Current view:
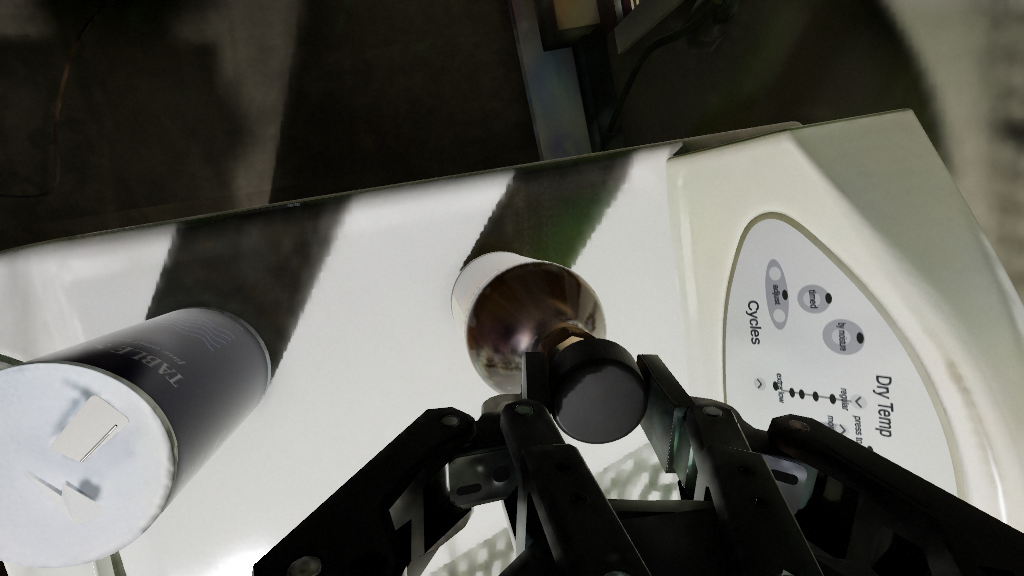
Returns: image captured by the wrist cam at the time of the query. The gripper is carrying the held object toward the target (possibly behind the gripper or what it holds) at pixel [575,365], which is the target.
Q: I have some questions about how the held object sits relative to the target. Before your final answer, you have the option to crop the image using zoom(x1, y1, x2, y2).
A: zoom(510, 300, 680, 470)
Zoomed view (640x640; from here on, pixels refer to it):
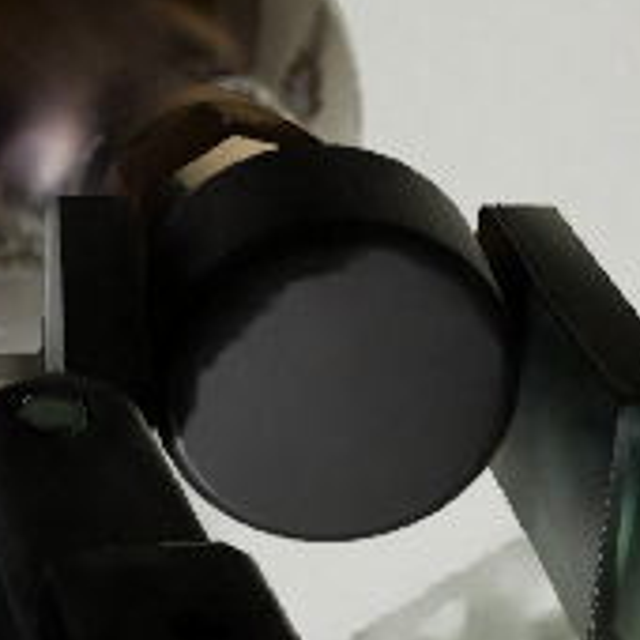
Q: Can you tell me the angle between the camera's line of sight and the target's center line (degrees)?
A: 24°
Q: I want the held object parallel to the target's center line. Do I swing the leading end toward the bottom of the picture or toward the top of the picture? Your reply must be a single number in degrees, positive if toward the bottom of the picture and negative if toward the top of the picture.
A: +12
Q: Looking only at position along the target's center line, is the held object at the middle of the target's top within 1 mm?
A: no
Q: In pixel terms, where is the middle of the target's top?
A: [247, 246]
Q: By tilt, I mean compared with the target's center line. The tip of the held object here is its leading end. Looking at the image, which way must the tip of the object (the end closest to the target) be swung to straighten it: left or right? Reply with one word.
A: left
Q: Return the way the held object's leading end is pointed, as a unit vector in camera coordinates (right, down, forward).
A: [0.00, -0.33, 0.95]
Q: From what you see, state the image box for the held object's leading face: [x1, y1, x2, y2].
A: [135, 141, 484, 449]
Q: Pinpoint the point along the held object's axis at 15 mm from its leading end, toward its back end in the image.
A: [338, 392]
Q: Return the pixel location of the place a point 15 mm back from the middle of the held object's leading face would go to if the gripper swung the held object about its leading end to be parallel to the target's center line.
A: [373, 355]
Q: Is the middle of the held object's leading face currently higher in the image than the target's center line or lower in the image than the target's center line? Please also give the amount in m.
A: higher, 0.0001 m
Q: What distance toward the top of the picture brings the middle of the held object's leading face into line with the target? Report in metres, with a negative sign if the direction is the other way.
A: -0.0001
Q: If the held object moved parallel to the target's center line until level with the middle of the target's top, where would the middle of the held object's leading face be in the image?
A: [246, 245]
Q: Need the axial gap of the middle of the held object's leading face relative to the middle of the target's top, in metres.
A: 0.0179 m
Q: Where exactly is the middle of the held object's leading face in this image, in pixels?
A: [309, 300]
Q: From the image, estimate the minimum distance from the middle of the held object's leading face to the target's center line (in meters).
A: 0.0001 m
